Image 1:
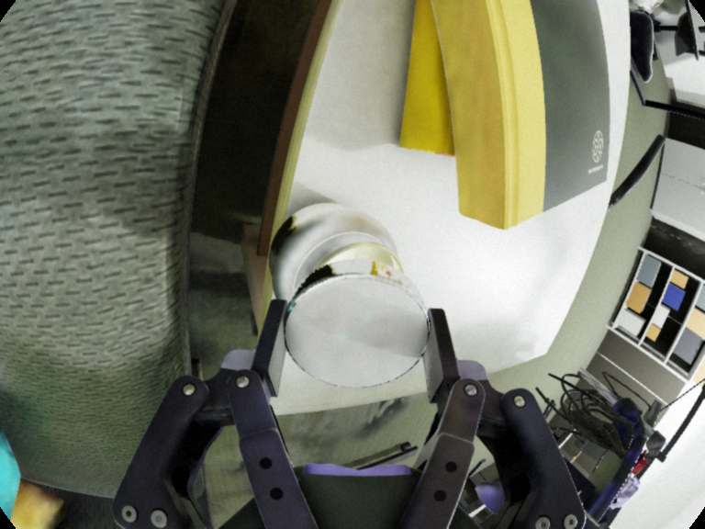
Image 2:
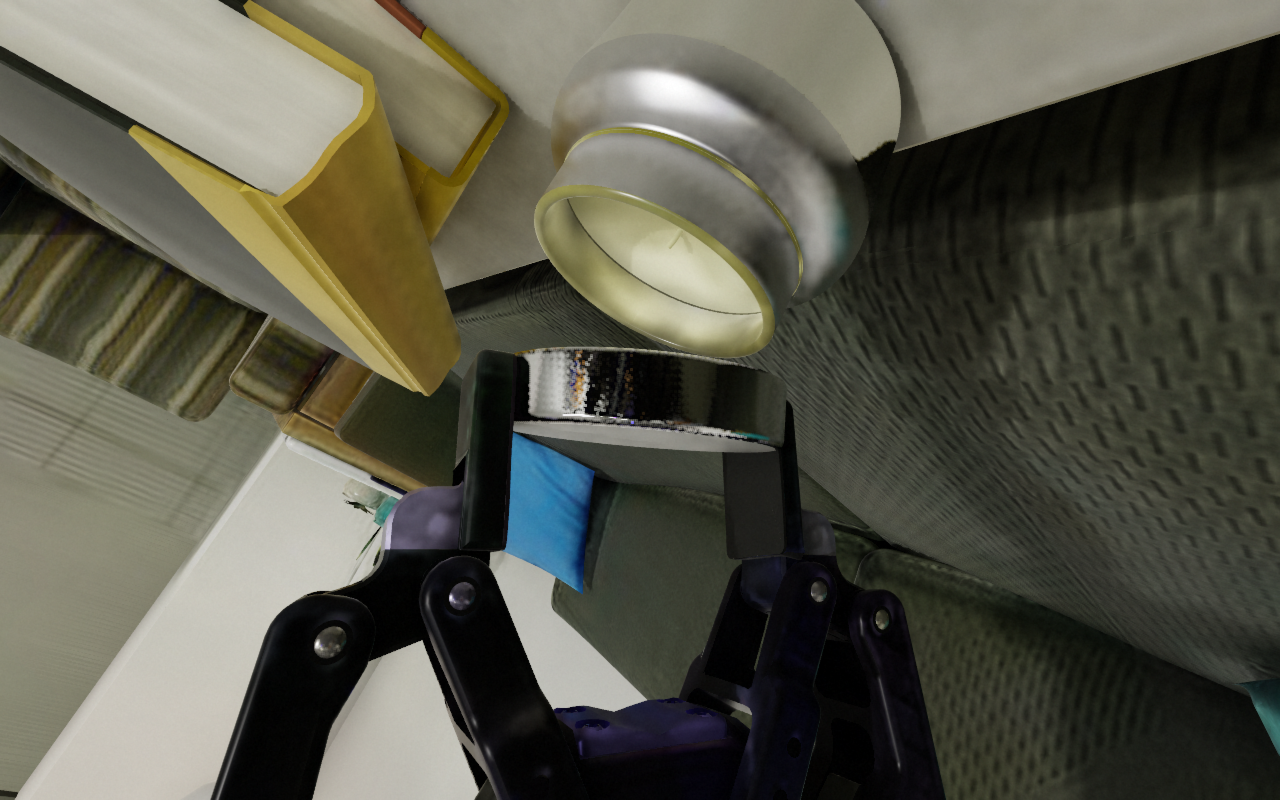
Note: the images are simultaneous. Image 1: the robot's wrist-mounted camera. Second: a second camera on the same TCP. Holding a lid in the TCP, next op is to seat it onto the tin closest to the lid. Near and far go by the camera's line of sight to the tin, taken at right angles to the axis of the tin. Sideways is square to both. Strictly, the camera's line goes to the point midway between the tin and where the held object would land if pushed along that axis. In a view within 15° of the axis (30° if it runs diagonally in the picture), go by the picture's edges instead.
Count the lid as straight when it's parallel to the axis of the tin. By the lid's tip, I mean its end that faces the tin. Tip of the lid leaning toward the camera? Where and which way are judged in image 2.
Yes

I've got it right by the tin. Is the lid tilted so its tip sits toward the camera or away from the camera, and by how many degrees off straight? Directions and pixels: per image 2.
Tip toward the camera, 5°

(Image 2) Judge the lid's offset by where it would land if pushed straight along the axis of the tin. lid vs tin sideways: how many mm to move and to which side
9.1 mm, left

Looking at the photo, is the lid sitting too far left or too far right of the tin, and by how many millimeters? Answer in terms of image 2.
Too far right, 9.1 mm

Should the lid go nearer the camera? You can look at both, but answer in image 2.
Yes

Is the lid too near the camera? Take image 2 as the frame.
No

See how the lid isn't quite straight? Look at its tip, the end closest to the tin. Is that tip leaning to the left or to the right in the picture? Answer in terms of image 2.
Left
